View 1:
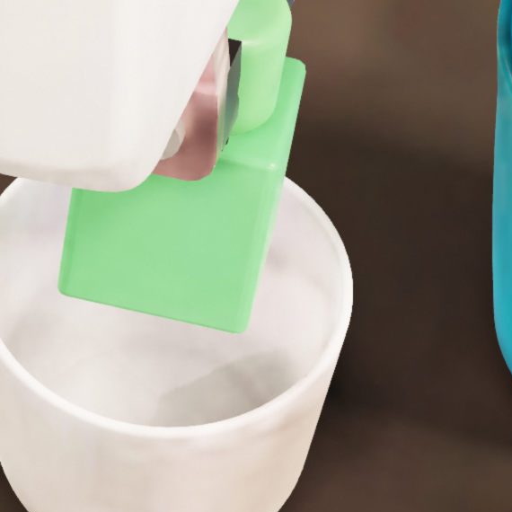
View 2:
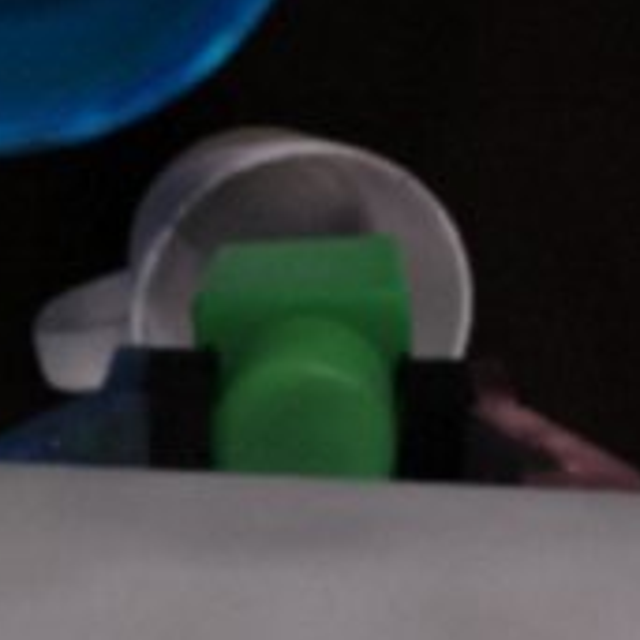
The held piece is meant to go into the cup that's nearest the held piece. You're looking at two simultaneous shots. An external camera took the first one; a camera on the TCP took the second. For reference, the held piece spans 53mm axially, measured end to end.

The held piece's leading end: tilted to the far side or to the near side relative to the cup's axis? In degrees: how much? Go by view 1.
near side, 15 deg
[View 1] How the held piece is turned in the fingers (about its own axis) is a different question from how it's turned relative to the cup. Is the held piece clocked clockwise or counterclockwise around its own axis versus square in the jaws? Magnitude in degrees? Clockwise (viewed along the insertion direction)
counterclockwise, 6 deg
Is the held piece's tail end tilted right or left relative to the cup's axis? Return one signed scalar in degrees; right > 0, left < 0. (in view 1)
5
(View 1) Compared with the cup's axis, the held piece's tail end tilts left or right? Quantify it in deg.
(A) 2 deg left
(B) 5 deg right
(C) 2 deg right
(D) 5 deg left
B
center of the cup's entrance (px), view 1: x=163, y=279
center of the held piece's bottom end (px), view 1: x=166, y=261
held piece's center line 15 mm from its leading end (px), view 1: x=179, y=189
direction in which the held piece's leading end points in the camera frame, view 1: [-0.21, 0.76, 0.61]
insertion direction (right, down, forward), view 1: [-0.14, 0.58, 0.80]
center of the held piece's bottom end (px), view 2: x=312, y=325
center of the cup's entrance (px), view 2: x=304, y=318
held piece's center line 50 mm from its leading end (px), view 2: x=302, y=439
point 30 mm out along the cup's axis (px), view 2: x=351, y=379
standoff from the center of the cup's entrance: 5.2 mm
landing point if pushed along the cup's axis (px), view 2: x=305, y=316
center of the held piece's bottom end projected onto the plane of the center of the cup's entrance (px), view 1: x=165, y=280
